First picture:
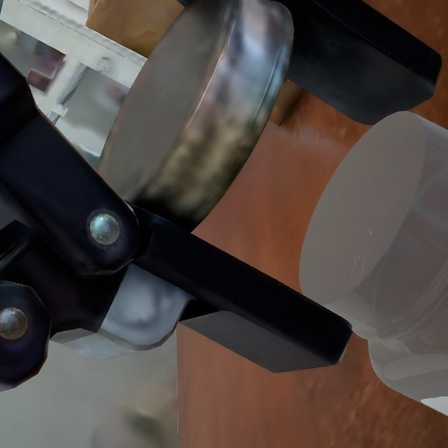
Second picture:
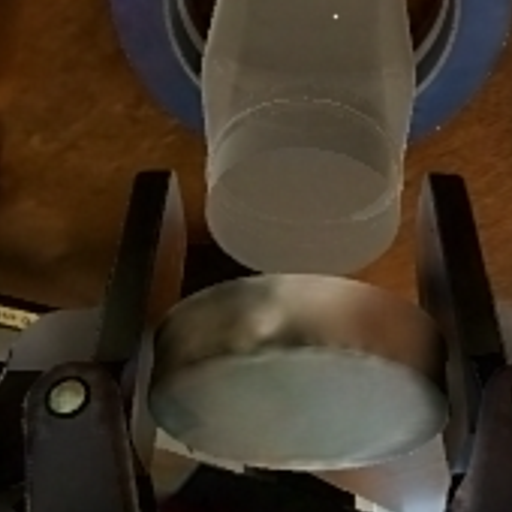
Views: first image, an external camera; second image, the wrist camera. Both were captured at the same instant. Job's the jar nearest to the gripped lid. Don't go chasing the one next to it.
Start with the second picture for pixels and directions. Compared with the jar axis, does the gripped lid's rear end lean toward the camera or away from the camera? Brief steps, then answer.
If it were straight, the gripped lid would be seen about 58° from end-on
It's seen about 62° from end-on
Its rear end leans 62 - 58 = 4° away from the camera, so its leading end points toward the camera
Final answer: away

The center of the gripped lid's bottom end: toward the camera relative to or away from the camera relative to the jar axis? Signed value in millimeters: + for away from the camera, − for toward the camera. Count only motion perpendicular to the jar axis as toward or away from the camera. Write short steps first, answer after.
The second picture: leading end at [300, 353], jar at [302, 221]
The first picture: leading end at [213, 128], jar at [357, 206]
Let g be the gap along the axis, d the offset away from the second picture's camera, and s the offset to the right in the second picture
s ≈ 0.5 mm
In the second picture it looks 20.7 mm out along the axis: 0.74 g + 0.68 d = 20.7
In the first picture it looks 26.5 mm out along the axis: 0.93 g - 0.34 d + 0.16 s = 26.5
Solving: g = 28.3 mm, d = -0.3 mm
Final answer: -0.3
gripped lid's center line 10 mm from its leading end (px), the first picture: [161, 99]
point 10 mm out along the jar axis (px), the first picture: [308, 180]
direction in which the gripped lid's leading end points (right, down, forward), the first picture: [0.84, 0.44, 0.31]
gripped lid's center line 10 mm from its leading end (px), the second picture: [297, 415]
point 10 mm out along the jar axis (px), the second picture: [301, 263]
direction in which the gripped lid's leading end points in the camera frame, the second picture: [0.02, -0.75, 0.66]
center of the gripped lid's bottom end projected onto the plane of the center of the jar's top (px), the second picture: [305, 220]
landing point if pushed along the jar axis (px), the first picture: [357, 204]

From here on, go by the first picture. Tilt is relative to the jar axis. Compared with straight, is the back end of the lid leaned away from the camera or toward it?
Toward the camera
